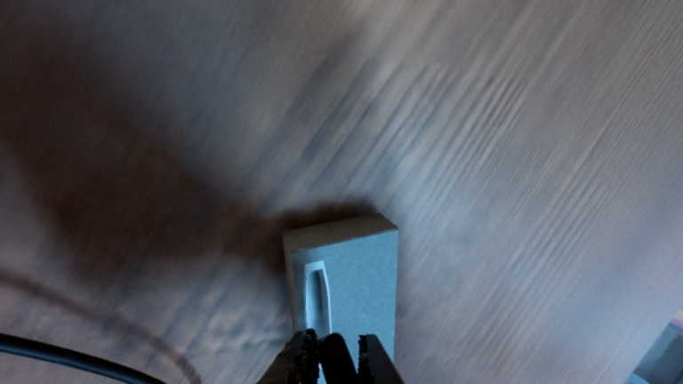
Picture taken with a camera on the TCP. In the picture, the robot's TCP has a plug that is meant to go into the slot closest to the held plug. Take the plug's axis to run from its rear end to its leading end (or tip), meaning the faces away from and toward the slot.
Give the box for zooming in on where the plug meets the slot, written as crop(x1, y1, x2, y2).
crop(220, 114, 490, 384)
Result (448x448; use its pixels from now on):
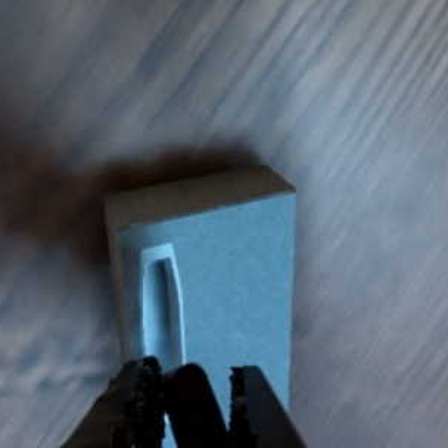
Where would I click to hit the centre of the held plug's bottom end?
[180, 382]
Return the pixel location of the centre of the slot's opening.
[163, 341]
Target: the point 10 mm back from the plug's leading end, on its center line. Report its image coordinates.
[200, 439]
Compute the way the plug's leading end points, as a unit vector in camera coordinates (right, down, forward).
[-0.37, -0.64, 0.67]
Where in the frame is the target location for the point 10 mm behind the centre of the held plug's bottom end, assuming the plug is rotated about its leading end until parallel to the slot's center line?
[199, 427]
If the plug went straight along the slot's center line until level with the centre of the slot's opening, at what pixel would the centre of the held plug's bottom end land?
[153, 318]
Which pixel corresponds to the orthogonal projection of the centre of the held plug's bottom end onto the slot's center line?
[191, 407]
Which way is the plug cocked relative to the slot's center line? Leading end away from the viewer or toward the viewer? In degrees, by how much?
toward, 22 deg
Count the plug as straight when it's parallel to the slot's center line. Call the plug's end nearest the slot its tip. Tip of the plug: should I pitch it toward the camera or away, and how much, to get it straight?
Away, 22°
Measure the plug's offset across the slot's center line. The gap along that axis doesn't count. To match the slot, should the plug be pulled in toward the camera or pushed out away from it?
Pushed out
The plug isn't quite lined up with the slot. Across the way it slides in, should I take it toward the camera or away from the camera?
away
